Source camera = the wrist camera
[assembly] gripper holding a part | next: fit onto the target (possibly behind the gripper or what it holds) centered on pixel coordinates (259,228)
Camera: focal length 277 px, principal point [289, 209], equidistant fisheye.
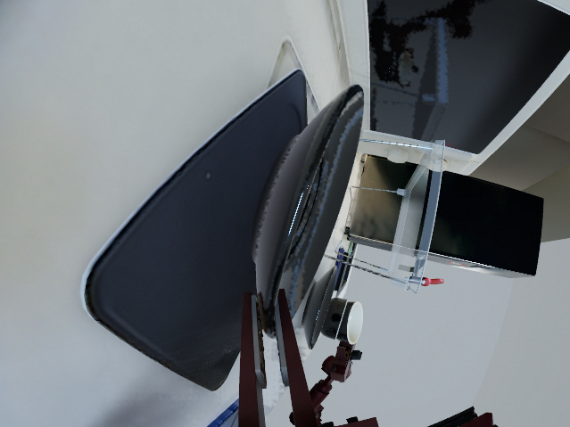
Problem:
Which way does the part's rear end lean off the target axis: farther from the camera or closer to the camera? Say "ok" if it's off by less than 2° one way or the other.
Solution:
Farther
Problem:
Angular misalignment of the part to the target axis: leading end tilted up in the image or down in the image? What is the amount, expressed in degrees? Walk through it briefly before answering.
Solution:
Leading end at [284, 201]
20 mm back along its center line: [315, 211]
If it were straight, that would be at [315, 208]
The difference has a component of 3.6 px down in the image
At about 1.68 px/mm, that's 3.6 / 1.68 = 2.1 mm
Its rear end leans asin(2.1 / 20) = 6° that way, so its leading end points up in the image
Answer: Up, 6°
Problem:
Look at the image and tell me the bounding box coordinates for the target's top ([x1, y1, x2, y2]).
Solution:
[70, 63, 309, 395]
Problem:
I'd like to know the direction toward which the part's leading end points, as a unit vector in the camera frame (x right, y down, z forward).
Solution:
[-0.91, -0.32, 0.25]
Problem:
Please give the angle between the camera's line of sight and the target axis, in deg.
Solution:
68°
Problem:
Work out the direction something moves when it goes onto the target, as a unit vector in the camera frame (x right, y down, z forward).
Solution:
[-0.93, -0.21, 0.30]
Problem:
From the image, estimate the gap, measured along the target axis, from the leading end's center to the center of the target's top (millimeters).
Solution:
11.2 mm
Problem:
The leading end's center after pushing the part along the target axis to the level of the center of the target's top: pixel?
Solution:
[267, 197]
